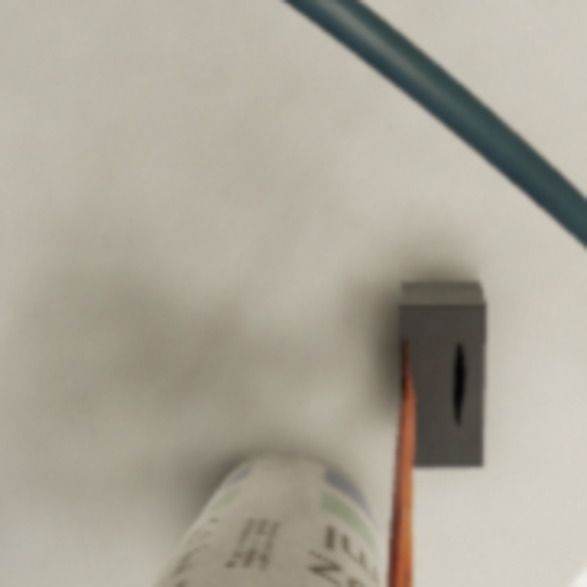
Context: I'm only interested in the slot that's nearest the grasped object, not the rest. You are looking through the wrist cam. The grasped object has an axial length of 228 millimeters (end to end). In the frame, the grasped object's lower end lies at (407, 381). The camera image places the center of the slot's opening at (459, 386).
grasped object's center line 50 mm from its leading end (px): (405, 450)
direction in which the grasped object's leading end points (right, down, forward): [-0.02, -0.42, 0.91]
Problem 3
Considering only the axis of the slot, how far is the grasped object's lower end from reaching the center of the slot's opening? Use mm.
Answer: Can't tell exactly from this far: probably 0 to 14 mm. A closer look would settle it.
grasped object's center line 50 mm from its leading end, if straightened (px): (406, 455)
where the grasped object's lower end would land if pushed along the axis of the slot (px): (407, 379)
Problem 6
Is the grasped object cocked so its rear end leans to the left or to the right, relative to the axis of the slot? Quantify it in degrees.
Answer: 0 degrees
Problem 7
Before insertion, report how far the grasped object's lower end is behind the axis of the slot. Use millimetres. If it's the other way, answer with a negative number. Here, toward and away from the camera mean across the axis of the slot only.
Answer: -3.1
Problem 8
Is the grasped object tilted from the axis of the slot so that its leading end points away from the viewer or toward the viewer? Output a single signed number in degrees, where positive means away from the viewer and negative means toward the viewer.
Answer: 2
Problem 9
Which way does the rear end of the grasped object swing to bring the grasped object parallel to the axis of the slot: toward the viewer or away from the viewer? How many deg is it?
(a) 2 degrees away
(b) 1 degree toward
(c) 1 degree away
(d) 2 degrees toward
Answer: a
